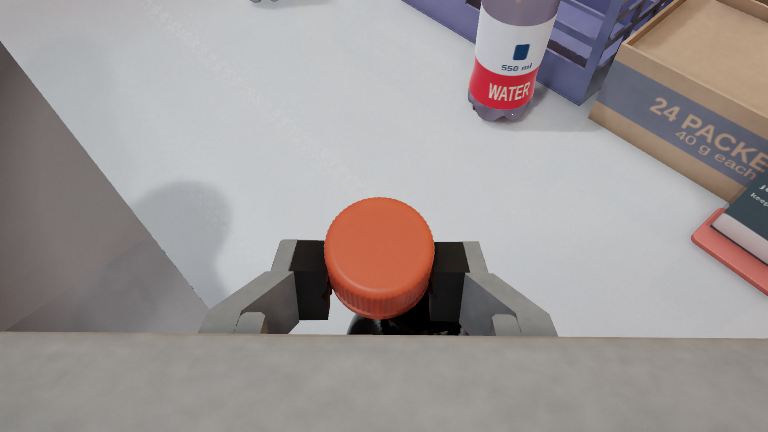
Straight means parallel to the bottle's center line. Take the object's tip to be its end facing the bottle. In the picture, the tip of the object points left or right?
left
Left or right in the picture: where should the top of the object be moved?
Left
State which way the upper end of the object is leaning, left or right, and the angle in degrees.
Right, 2 degrees
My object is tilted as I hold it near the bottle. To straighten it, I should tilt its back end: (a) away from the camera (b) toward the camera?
a
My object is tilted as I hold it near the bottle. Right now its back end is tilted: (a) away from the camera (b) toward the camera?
b
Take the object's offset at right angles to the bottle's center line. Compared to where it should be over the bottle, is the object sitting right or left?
left
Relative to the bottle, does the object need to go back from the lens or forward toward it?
Forward toward the lens, 5.8 mm.
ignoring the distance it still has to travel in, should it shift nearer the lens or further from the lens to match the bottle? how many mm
nearer the lens, 5.8 mm
